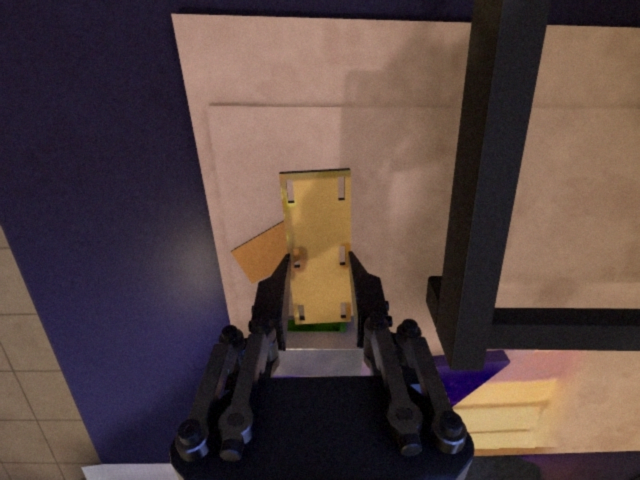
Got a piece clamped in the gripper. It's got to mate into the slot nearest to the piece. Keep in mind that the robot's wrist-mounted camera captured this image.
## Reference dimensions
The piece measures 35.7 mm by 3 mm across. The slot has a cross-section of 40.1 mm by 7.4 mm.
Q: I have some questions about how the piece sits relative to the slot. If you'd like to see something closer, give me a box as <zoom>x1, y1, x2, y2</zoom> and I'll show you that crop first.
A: <zoom>210, 120, 450, 360</zoom>
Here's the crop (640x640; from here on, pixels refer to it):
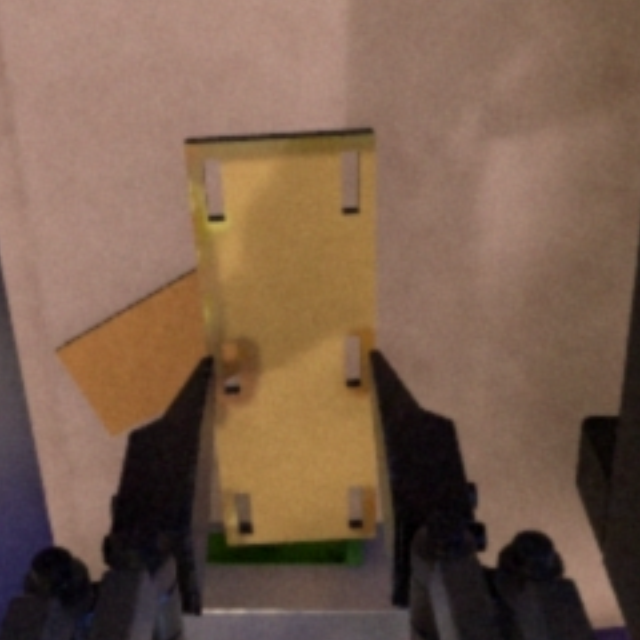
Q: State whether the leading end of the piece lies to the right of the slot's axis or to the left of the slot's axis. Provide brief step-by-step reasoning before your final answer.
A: Leading end at (301, 536), slot at (263, 548)
Gap along the axis ≈ 3.3 mm
Pushed straight in, it lands at (301, 544)
Its miss has a component of 38.7 px to the right
Scale that way ≈ 4.11 px/mm
Offset = 38.7 / 4.11 = 9.4 mm
So: right
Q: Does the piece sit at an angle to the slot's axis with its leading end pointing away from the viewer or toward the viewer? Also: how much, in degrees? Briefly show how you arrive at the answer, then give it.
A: Leading end at (301, 536)
50 mm back along its center line: (292, 367)
If it were straight, that would be at (295, 408)
The difference has a component of 46.3 px away from the viewer
At about 3.69 px/mm, that's 46.3 / 3.69 = 12.5 mm
Its back end leans asin(12.5 / 50) = 14° that way, so its leading end points toward the viewer
So: toward, 14 degrees
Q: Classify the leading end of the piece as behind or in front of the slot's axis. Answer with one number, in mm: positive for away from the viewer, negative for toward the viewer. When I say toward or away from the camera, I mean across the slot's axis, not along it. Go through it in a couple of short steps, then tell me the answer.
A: Leading end at (301, 536), slot at (263, 548)
Gap along the axis ≈ 3.3 mm
Pushed straight in, it lands at (301, 544)
Its miss has a component of 1.7 px away from the viewer
Scale that way ≈ 3.62 px/mm
Offset = 1.7 / 3.62 = 0.5 mm
So: 0.5
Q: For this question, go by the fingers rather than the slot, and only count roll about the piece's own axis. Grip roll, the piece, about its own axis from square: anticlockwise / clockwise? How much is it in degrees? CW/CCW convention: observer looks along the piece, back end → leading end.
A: anticlockwise, 2 degrees
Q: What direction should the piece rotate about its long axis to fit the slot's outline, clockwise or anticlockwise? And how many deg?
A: clockwise, 4 degrees
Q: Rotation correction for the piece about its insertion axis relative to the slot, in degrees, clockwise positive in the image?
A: +4
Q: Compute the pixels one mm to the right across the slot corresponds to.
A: 4.1
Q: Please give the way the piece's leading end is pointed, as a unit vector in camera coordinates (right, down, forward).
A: [0.04, 0.84, 0.54]
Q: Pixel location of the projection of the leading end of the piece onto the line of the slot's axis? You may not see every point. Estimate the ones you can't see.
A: (262, 541)
